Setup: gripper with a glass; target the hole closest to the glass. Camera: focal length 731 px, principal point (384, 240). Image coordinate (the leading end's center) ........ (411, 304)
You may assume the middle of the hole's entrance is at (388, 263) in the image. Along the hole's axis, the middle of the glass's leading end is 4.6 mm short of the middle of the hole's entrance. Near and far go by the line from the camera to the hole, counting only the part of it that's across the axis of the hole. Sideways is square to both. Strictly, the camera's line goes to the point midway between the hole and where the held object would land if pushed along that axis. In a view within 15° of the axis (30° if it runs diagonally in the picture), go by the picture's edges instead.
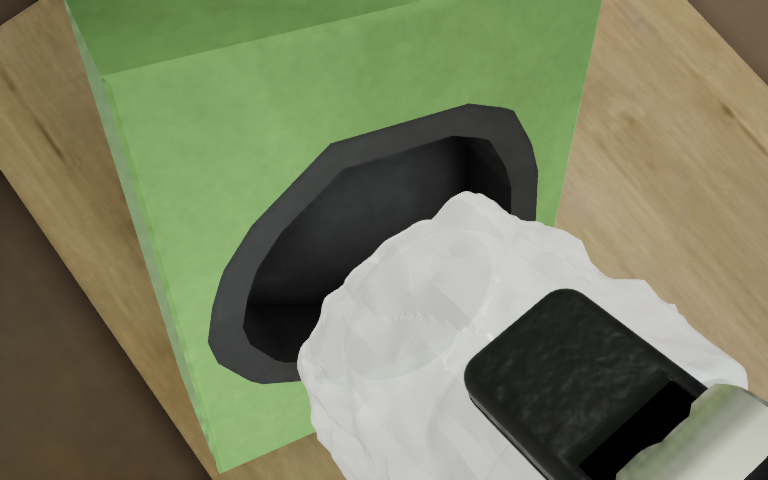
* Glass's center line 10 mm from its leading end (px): (441, 333)
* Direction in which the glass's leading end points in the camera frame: [-0.56, -0.52, 0.65]
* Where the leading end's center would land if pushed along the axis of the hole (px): (401, 290)

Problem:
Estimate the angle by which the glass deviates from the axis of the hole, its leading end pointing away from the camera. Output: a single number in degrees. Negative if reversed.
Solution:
0

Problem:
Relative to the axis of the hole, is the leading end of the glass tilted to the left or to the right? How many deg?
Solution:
7° left

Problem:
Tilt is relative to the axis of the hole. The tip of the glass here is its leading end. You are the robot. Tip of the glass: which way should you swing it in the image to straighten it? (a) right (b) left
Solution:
a

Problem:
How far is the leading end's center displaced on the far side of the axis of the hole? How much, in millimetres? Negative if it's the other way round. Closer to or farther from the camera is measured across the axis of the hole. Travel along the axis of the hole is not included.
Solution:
10.0

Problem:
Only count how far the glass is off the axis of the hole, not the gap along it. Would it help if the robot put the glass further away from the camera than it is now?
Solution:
No
